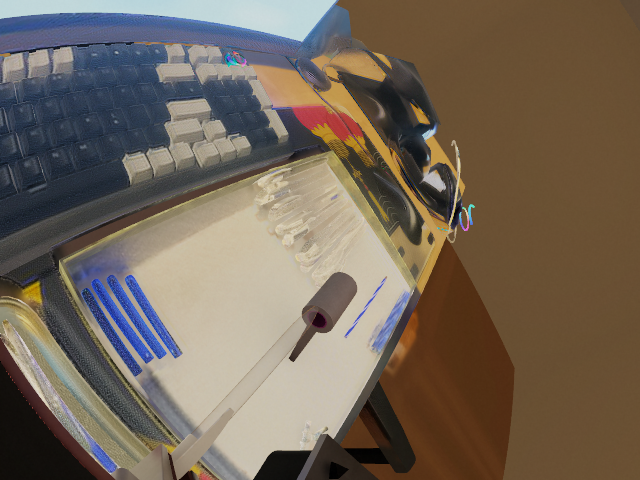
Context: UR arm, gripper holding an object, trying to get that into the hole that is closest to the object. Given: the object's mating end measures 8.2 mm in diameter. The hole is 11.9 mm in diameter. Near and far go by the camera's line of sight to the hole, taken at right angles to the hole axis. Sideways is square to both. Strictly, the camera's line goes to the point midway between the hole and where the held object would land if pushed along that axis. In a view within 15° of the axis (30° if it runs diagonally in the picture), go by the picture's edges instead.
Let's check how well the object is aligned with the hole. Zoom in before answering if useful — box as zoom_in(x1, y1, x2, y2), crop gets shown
zoom_in(270, 250, 370, 350)
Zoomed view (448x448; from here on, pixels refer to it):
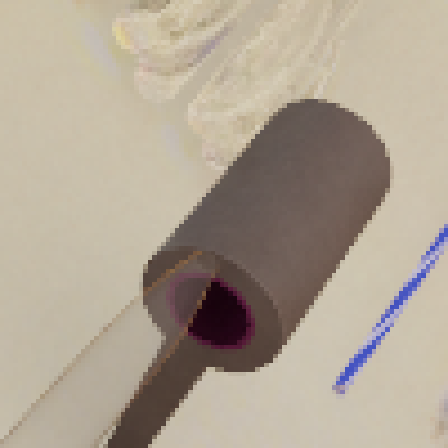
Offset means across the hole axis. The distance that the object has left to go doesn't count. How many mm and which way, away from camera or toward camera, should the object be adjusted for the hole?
9.9 mm away from the camera.
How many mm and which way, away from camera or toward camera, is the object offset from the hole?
9.9 mm toward the camera.
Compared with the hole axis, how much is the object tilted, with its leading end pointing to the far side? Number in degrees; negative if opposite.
-6
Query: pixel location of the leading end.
[206, 260]
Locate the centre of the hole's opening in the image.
[210, 312]
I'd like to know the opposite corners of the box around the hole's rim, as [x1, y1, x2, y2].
[172, 277, 248, 345]
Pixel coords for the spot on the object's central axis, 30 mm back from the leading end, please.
[76, 412]
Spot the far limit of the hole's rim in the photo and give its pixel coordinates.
[192, 333]
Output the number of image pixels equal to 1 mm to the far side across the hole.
4.8
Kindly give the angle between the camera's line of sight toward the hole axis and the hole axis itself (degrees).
49°
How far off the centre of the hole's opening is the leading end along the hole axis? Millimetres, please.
1.9 mm
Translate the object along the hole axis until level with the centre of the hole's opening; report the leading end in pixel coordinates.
[213, 252]
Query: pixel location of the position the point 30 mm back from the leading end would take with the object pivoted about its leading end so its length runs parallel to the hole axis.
[89, 405]
